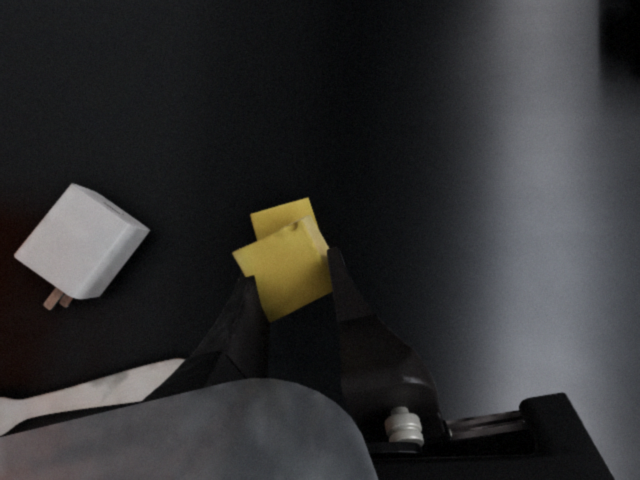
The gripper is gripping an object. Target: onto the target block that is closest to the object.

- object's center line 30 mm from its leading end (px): (286, 270)
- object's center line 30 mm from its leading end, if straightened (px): (296, 255)
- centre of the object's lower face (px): (298, 258)
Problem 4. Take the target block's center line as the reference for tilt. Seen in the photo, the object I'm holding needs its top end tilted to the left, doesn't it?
No
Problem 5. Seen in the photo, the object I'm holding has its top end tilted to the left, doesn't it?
Yes
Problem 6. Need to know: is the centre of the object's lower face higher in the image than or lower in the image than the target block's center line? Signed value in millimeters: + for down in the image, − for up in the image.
13.2
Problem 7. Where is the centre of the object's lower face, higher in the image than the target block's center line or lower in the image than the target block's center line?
lower
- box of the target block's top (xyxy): [249, 196, 326, 273]
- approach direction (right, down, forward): [-0.04, 0.09, 0.99]
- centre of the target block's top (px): (287, 234)
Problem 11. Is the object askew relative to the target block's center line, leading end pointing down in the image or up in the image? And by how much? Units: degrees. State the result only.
up, 12°
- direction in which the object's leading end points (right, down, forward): [0.11, -0.12, 0.99]
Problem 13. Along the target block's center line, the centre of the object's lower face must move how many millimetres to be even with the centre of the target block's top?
Unclear when looking along the axis: probably 0 to 15 mm. A side view would help.
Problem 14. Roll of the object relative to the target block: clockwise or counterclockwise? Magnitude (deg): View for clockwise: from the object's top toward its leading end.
counterclockwise, 12°
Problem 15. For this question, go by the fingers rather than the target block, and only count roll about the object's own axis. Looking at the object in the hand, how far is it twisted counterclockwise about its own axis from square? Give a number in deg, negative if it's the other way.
14
